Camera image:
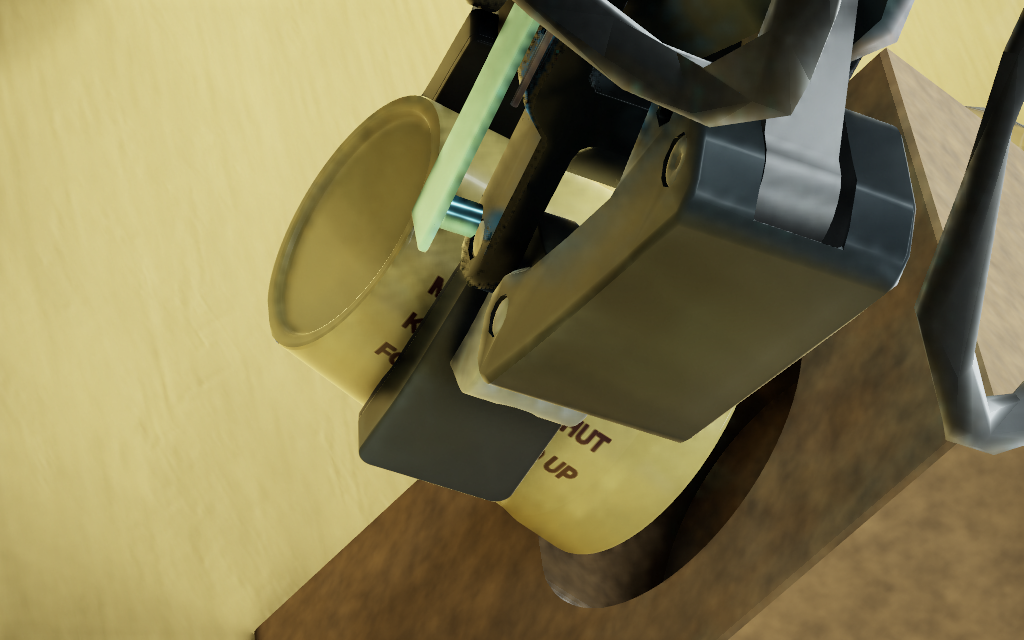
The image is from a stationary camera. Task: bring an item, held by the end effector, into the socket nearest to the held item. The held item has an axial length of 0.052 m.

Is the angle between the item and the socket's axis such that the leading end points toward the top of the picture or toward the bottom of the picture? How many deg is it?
up, 3°
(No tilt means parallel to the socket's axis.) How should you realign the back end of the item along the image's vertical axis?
Tilt it up
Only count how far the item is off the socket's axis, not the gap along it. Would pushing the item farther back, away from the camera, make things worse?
No
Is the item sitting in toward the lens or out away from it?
in
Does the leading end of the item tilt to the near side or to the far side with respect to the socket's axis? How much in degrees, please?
near side, 1°
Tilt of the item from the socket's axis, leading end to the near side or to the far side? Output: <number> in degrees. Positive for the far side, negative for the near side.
-1
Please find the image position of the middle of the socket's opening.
[666, 439]
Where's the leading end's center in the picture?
[647, 401]
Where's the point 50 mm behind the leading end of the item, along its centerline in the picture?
[357, 233]
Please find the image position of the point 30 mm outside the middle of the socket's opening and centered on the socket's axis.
[506, 333]
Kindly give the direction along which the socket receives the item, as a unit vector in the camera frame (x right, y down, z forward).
[0.74, 0.49, 0.47]
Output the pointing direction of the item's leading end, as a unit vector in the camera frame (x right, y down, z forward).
[0.78, 0.45, 0.44]
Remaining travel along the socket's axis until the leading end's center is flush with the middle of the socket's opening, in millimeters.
8 mm
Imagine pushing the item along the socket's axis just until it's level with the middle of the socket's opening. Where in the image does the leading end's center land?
[689, 429]
